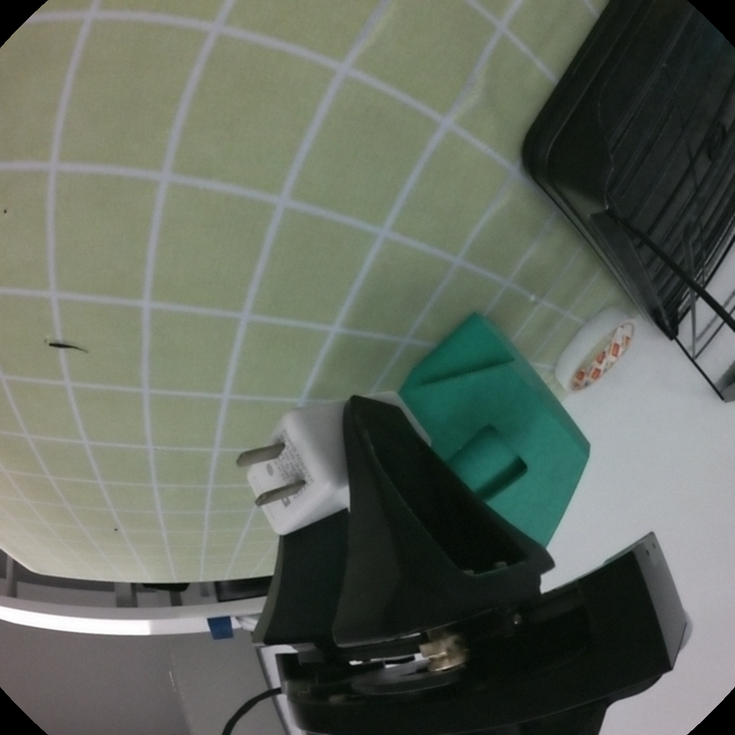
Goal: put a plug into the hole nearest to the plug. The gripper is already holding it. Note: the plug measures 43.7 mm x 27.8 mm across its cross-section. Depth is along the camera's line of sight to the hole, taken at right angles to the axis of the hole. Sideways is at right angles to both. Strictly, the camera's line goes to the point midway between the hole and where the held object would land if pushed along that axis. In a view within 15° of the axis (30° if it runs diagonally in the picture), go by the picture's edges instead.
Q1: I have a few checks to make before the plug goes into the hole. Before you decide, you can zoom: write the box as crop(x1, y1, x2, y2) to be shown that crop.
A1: crop(140, 220, 590, 670)
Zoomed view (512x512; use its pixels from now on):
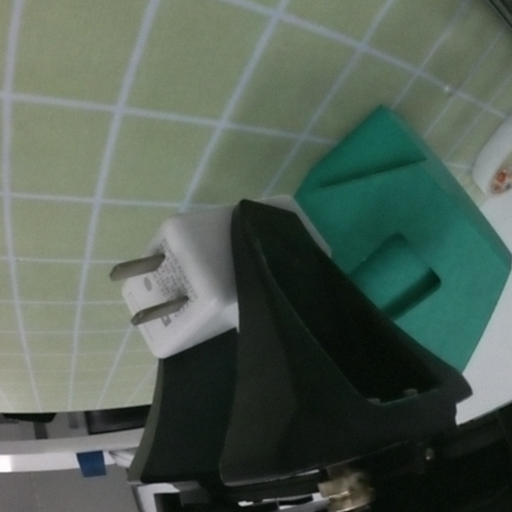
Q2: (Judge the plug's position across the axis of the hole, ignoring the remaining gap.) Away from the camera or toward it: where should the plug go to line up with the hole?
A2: Toward it
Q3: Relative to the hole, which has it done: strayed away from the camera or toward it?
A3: away
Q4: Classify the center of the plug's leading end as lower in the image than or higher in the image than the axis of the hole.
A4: higher
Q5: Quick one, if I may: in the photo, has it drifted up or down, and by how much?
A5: Up, 34 mm
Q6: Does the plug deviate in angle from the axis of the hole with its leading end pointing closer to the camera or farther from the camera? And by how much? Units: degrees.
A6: 0.6° closer
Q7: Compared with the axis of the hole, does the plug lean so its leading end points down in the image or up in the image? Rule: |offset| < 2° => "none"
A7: down
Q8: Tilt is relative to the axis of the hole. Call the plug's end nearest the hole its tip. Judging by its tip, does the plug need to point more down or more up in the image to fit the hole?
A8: up
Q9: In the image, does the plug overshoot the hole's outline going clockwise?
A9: Yes.
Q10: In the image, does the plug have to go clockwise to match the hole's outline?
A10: No.
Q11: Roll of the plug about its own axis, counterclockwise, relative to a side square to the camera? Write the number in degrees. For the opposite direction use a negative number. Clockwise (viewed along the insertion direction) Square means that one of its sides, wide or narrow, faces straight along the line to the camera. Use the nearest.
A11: 18.1
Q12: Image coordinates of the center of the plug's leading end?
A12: x=278, y=255
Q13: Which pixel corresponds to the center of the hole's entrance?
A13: x=381, y=289
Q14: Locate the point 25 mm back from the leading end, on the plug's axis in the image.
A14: x=230, y=272
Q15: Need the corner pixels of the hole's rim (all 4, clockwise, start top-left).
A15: x=326, y=291, x=397, y=228, x=445, y=284, x=366, y=340
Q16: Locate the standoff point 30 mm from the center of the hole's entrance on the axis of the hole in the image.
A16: x=350, y=320
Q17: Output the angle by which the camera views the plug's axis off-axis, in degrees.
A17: 41.0
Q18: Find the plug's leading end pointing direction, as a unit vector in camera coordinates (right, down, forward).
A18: [0.66, -0.05, 0.75]
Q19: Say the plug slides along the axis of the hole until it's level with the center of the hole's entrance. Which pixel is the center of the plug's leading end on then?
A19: x=315, y=238
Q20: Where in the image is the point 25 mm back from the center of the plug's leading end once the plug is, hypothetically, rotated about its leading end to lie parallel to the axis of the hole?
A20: x=233, y=276
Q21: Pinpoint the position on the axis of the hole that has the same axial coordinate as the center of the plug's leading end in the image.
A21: x=353, y=317
